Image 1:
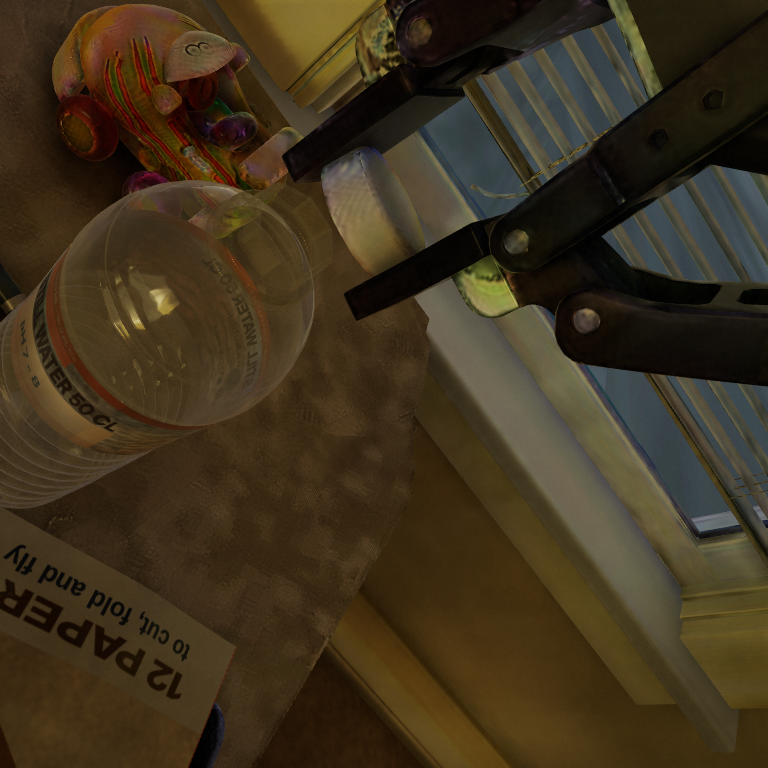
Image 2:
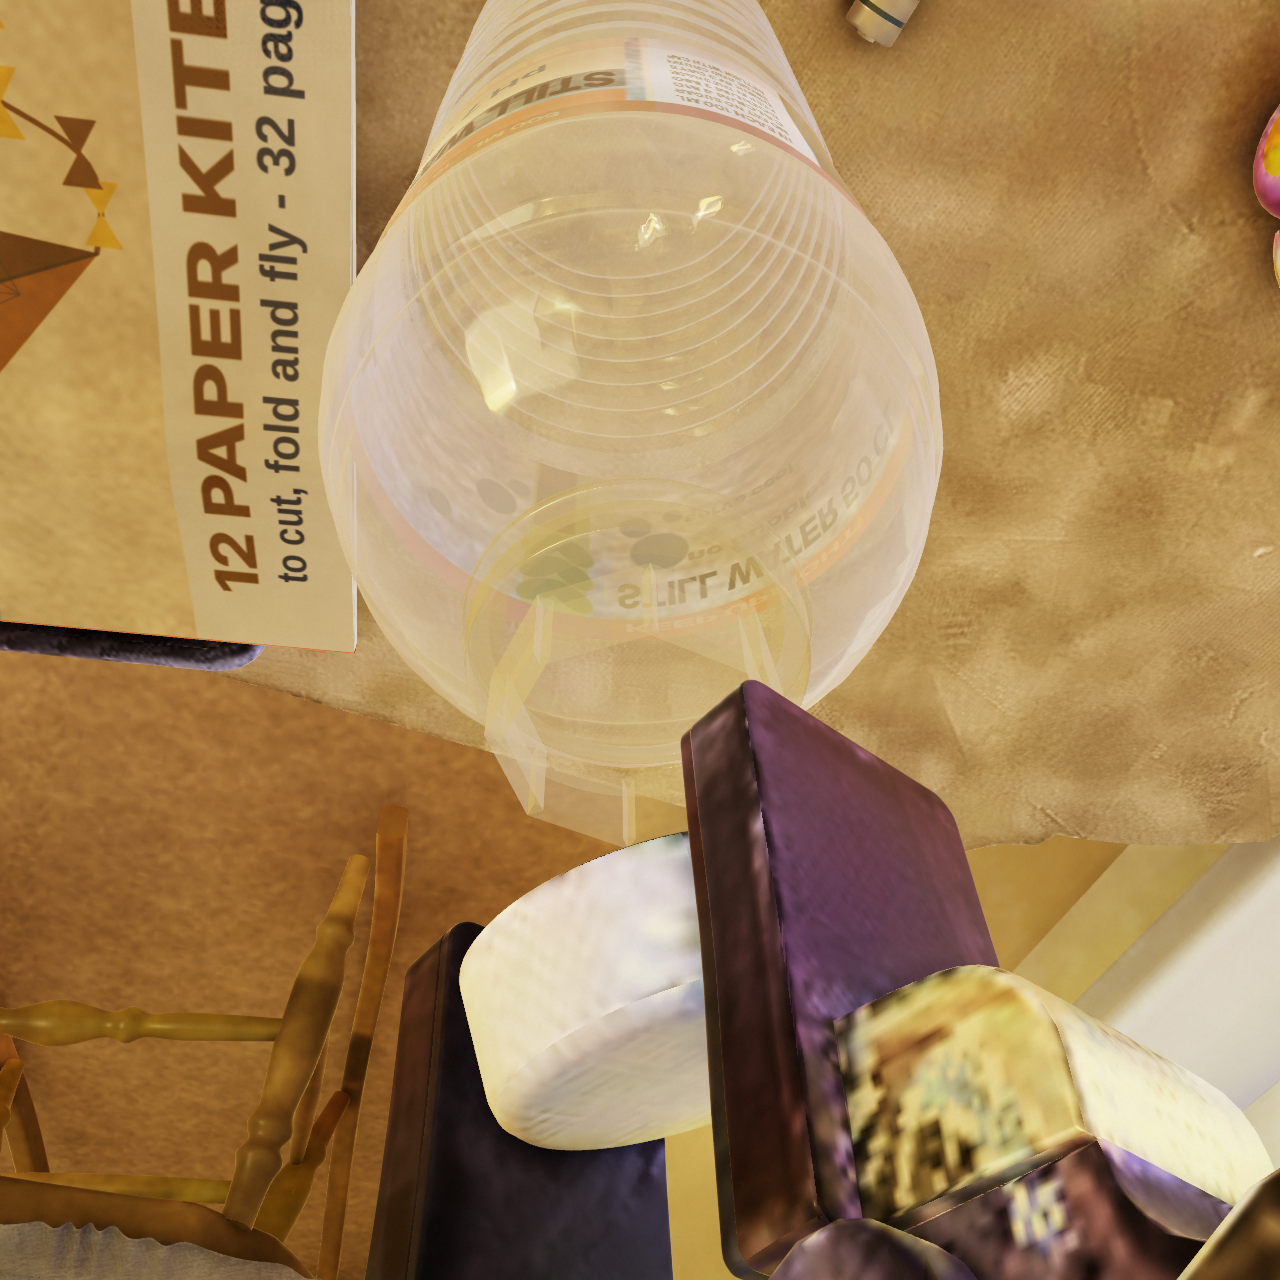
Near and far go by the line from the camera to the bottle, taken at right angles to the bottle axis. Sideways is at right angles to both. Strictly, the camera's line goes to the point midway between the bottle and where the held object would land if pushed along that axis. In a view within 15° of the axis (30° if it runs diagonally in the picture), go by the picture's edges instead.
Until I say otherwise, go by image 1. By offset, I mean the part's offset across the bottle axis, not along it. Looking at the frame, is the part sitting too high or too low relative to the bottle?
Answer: Too low

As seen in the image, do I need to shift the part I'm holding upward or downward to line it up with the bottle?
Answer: upward

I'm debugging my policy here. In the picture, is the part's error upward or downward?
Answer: Downward

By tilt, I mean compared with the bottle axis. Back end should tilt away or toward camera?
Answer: toward

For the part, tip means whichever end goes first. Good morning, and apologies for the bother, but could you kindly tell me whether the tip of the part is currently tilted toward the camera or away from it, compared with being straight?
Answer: Toward

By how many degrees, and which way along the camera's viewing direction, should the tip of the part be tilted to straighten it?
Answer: 20° away from the camera

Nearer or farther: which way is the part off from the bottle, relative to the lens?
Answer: Farther
